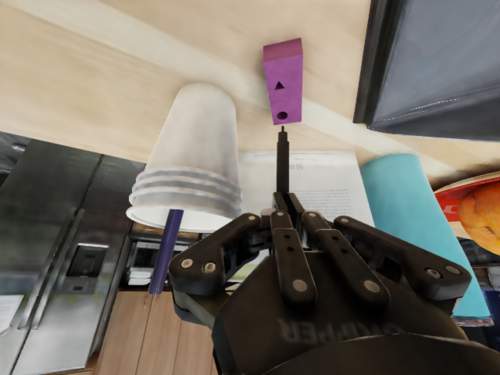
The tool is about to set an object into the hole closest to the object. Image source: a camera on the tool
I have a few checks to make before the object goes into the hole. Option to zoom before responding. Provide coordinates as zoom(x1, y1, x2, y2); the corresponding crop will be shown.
zoom(210, 70, 310, 170)
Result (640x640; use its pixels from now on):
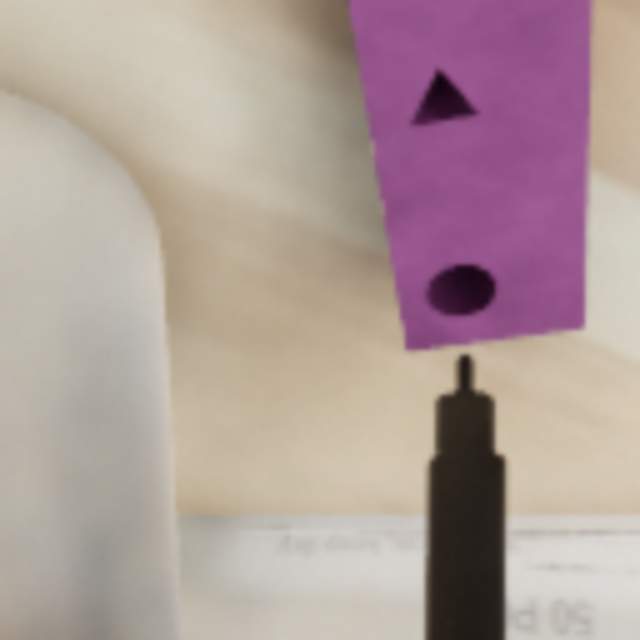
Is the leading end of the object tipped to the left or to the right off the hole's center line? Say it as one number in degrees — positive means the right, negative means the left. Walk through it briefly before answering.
Leading end at (465, 355)
30 mm back along its center line: (463, 561)
If it were straight, that would be at (473, 533)
The difference has a component of 11.0 px to the left
At about 7.47 px/mm, that's 11.0 / 7.47 = 1.5 mm
Its tail end leans asin(1.5 / 30) = 3° that way, so its leading end points to the right
Answer: 3
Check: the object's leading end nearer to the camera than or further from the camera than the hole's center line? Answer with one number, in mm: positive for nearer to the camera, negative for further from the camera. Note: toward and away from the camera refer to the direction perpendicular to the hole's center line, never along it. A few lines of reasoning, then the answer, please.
Leading end at (465, 355), hole at (461, 291)
Gap along the axis ≈ 2.9 mm
Pushed straight in, it lands at (464, 339)
Its miss has a component of 48.5 px further from the camera
Scale that way ≈ 5.14 px/mm
Offset = 48.5 / 5.14 = 9.4 mm
Answer: -9.4
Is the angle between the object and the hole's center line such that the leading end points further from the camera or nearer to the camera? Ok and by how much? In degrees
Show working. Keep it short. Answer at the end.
If it were straight, the object would be seen about 49° from end-on
It's seen about 66° from end-on
Its tail end leans 66 - 49 = 17° further from the camera, so its leading end points nearer to the camera
Answer: nearer, 17°
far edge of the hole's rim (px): (462, 316)
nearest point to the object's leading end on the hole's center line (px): (462, 307)
